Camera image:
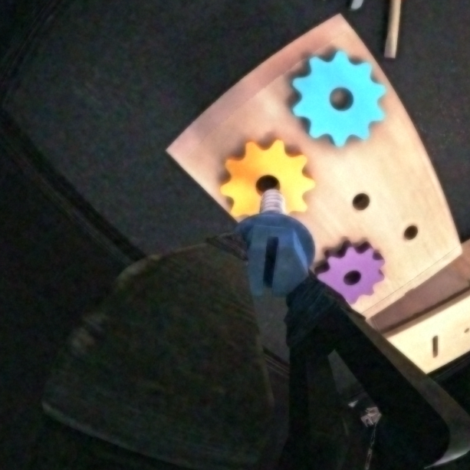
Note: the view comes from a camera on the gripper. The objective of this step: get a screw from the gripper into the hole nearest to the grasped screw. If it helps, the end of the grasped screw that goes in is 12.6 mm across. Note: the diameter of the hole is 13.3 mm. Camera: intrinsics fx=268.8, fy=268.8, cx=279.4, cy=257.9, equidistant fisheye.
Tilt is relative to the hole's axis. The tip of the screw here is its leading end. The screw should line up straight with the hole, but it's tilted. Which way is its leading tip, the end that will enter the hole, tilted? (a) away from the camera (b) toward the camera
b

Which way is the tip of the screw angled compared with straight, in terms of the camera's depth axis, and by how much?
Toward the camera, 4.1°

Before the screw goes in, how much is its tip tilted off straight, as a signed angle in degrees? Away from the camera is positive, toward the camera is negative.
-4.1°

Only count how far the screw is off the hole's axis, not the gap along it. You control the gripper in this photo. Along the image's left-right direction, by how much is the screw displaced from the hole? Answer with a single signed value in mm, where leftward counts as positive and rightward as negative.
-1.3 mm

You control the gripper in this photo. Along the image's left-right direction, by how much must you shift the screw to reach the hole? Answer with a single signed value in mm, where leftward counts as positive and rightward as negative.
+1.3 mm

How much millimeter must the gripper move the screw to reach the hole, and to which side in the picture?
1.3 mm to the left

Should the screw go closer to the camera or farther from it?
Closer

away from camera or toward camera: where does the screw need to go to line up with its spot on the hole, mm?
toward camera, 3.6 mm

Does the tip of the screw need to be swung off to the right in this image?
No.

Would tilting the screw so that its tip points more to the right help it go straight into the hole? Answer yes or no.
no

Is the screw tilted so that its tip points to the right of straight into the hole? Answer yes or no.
yes
